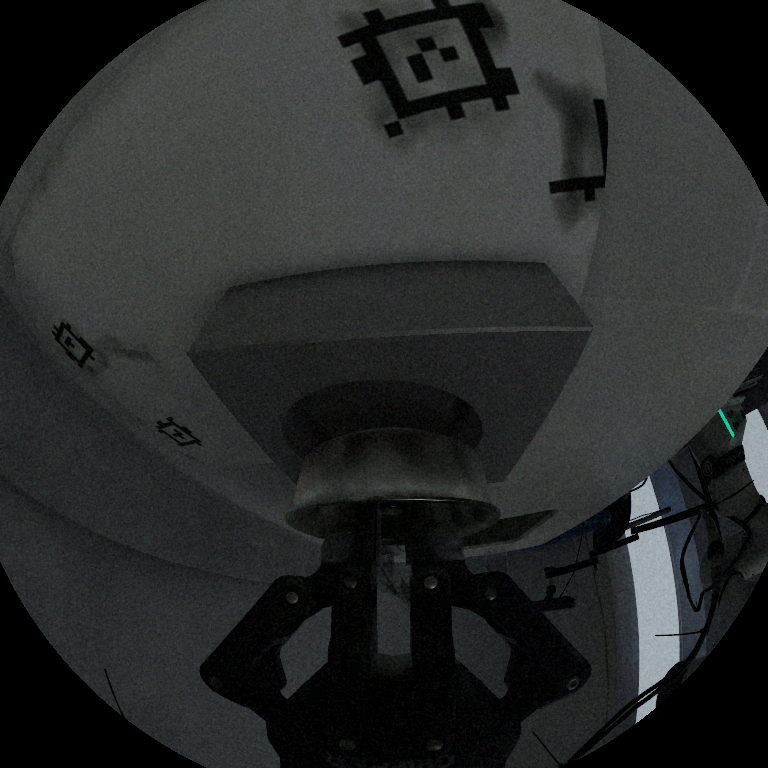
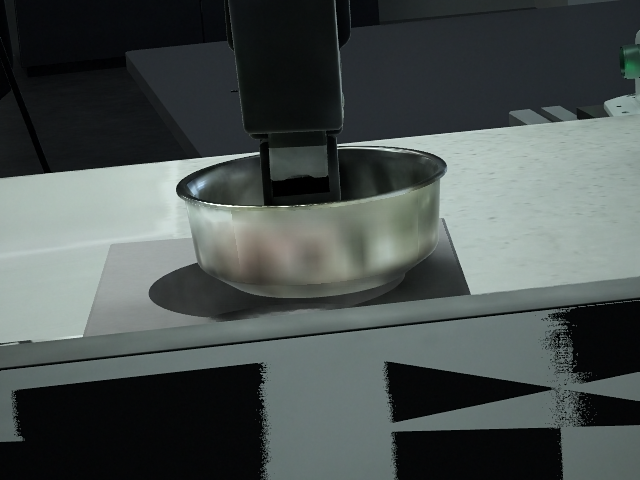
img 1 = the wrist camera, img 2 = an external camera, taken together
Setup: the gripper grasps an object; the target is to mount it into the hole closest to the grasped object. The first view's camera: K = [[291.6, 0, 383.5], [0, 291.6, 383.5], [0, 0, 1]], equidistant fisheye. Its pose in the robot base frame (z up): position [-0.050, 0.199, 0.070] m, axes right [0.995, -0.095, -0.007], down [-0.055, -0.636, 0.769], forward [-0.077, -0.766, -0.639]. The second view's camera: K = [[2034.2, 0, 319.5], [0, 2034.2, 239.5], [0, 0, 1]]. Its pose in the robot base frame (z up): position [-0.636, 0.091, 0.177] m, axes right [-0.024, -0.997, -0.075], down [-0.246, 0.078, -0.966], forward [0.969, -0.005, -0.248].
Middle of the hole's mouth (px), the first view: (381, 444)
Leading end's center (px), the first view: (391, 459)
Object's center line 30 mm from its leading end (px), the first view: (392, 530)
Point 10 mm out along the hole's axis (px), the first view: (381, 468)
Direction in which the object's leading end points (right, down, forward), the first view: [0.00, -0.76, 0.65]
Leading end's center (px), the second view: (319, 273)
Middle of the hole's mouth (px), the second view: (276, 281)
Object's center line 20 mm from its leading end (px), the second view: (314, 208)
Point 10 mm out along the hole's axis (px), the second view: (274, 248)
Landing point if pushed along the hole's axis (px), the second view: (319, 275)
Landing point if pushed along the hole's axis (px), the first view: (391, 458)
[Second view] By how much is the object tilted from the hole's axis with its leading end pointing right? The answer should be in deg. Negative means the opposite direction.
0
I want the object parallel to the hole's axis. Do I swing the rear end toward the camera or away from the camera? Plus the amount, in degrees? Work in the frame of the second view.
0°
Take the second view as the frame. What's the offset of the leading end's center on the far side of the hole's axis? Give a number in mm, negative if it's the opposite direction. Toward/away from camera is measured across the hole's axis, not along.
2.6
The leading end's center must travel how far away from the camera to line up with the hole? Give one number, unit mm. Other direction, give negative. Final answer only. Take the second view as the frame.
-2.6
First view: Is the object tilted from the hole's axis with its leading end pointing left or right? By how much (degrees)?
0°
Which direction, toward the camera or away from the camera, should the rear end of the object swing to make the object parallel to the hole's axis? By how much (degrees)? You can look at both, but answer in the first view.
Away, 1°
